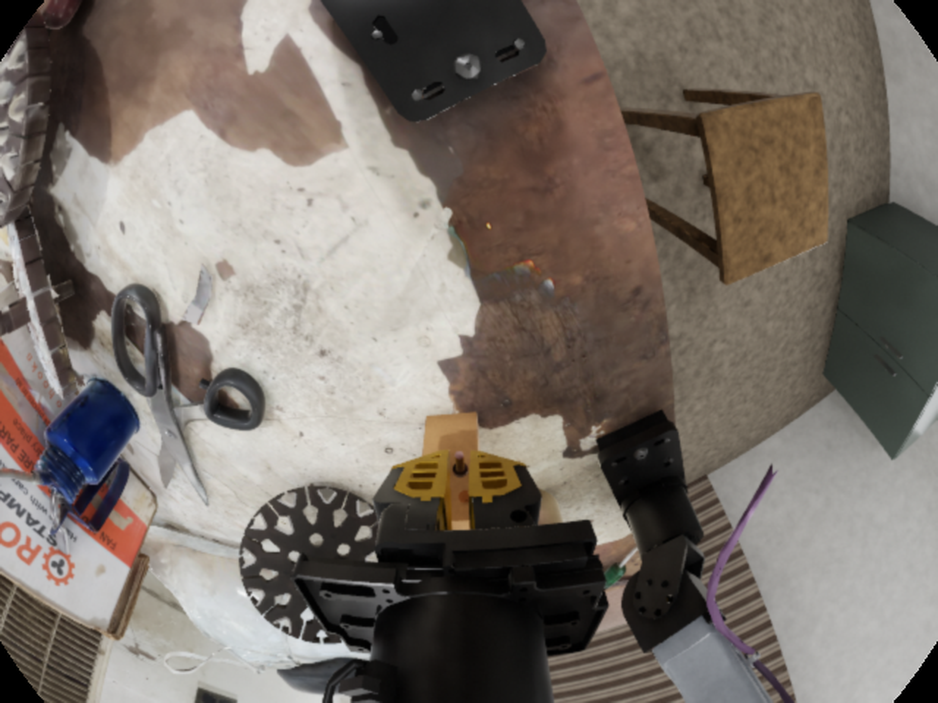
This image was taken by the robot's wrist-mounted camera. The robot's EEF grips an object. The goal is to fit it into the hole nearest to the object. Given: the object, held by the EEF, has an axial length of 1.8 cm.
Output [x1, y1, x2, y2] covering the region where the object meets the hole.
[410, 390, 560, 540]
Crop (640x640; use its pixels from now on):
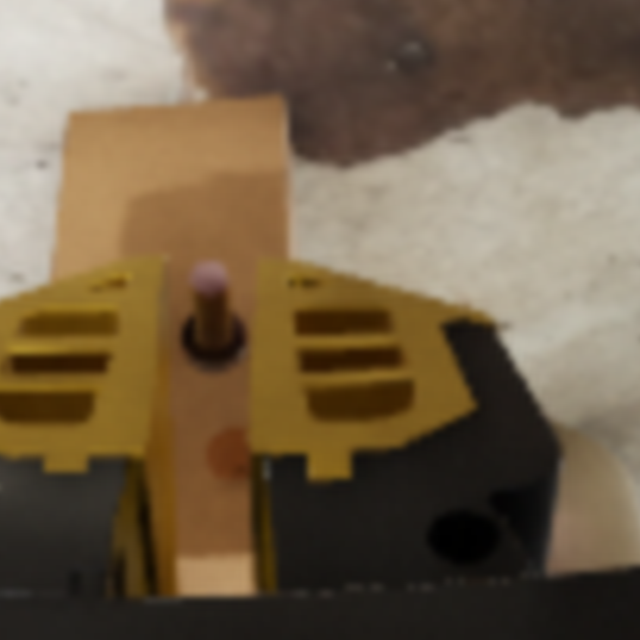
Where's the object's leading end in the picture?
[214, 345]
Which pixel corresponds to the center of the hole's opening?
[237, 453]
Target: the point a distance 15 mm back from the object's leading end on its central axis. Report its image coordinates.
[208, 291]
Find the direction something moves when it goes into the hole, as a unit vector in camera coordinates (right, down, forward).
[0.10, 0.80, 0.59]
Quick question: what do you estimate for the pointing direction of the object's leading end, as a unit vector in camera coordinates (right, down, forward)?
[0.02, 0.69, 0.72]
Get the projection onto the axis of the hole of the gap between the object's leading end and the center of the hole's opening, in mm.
31 mm
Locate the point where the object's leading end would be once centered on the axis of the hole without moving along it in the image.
[212, 329]
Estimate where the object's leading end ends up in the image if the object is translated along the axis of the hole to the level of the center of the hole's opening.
[239, 468]
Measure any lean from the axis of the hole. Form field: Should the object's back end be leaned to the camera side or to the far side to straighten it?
The back end should be leaned 11° to the far side.
